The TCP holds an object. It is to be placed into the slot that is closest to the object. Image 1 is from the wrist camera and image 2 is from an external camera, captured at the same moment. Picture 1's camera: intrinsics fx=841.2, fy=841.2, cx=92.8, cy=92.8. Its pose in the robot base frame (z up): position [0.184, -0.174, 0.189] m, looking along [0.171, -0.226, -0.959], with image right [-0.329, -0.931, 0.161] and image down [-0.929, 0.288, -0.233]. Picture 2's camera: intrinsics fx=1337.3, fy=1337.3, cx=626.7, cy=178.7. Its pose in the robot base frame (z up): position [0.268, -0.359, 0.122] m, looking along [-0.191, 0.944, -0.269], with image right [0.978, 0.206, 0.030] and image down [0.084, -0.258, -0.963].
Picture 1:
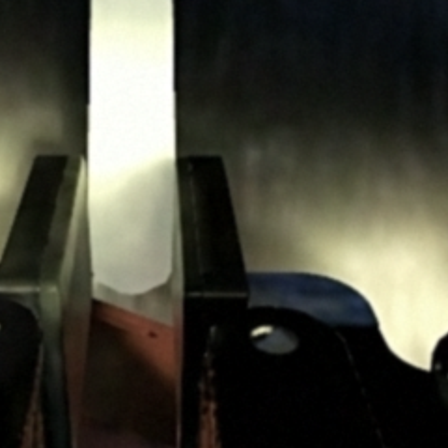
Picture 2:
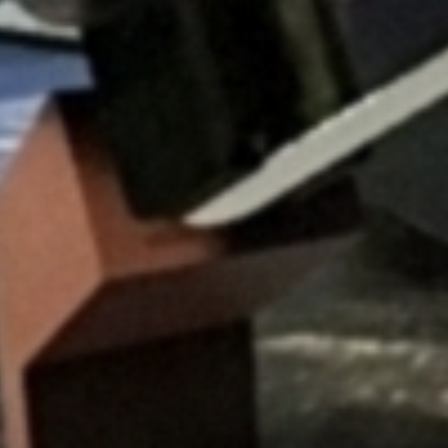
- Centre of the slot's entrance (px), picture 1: [115, 321]
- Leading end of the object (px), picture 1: [133, 291]
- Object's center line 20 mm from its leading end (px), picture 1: [129, 166]
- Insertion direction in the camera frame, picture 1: [-0.37, 0.89, 0.28]
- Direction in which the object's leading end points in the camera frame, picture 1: [0.04, 0.94, 0.33]
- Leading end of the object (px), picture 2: [199, 220]
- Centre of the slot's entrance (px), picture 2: [190, 233]
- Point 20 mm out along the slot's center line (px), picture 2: [236, 187]
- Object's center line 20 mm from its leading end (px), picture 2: [299, 161]
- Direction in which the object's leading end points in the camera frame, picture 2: [-0.80, 0.40, 0.45]
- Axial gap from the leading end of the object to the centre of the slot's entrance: 6 mm
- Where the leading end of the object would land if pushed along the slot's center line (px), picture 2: [186, 232]
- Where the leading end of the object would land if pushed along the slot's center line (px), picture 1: [118, 323]

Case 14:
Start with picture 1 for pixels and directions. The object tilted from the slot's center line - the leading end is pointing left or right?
Right

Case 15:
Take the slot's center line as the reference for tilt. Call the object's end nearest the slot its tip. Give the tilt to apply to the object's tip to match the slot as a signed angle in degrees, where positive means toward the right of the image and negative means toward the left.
-22°

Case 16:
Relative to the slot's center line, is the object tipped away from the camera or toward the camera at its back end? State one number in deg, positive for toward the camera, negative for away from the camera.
8

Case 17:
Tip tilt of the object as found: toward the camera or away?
As found, the tip is tilted 8° away from the camera.

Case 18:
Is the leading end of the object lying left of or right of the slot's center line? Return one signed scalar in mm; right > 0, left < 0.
0

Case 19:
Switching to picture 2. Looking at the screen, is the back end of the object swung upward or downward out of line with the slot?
upward

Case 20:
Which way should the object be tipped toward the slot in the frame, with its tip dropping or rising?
rising
